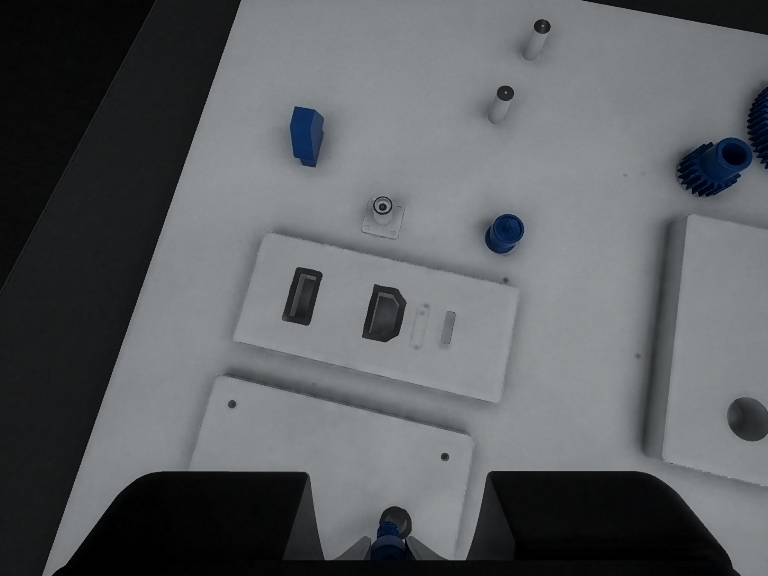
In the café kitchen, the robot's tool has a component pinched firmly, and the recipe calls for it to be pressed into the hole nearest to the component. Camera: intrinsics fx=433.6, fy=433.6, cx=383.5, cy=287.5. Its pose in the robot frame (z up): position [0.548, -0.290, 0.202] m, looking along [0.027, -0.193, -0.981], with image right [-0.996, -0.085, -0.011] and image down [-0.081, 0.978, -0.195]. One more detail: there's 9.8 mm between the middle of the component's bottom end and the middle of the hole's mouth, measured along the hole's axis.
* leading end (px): [388, 532]
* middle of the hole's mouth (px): [395, 523]
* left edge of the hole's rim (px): [384, 524]
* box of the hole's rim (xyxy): [384, 511, 406, 536]
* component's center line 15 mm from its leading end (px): [388, 549]
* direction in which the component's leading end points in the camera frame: [0.00, 0.19, 0.98]
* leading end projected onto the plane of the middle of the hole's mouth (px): [388, 523]
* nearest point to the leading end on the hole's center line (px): [396, 532]
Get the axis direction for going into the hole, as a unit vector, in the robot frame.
[0.00, 0.00, -1.00]
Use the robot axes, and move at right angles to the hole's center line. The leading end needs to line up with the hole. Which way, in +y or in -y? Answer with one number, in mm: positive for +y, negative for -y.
-0.3
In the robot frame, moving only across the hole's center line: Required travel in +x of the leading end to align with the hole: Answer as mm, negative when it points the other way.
-3.0
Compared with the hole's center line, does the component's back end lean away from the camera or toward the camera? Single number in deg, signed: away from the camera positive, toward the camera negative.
1
